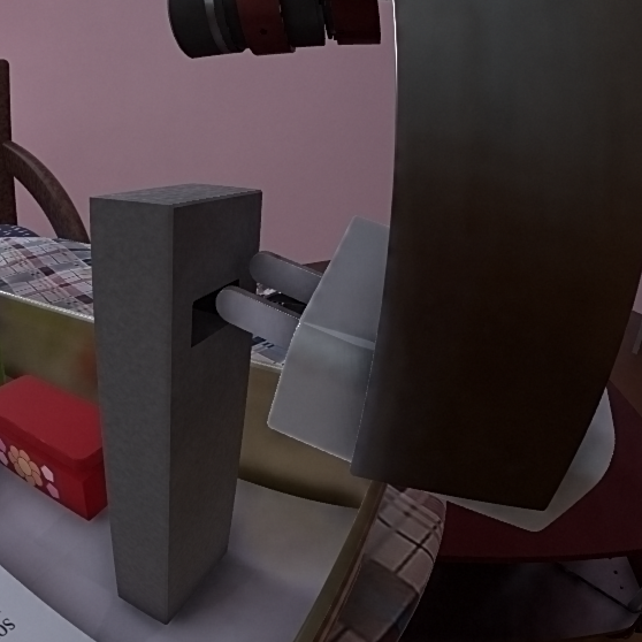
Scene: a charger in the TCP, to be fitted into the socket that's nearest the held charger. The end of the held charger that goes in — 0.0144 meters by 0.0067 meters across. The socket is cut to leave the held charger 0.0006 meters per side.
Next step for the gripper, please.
Swing the charger's tail end 7° up in the image and 10° toward the camera, pivoting on its leading end. Twist it 14° clockwise, as seen from its tail end. Move the charger 6 mm down in the image. Then guide it straight in.
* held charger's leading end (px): (233, 279)
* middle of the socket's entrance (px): (216, 311)
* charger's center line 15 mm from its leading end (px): (318, 310)
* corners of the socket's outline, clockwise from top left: (192, 301), (239, 278), (236, 318), (190, 348)
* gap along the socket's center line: 2 mm
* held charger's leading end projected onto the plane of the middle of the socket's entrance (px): (223, 277)
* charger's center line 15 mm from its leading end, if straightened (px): (319, 297)
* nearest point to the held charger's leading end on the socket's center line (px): (227, 313)
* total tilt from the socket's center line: 12°
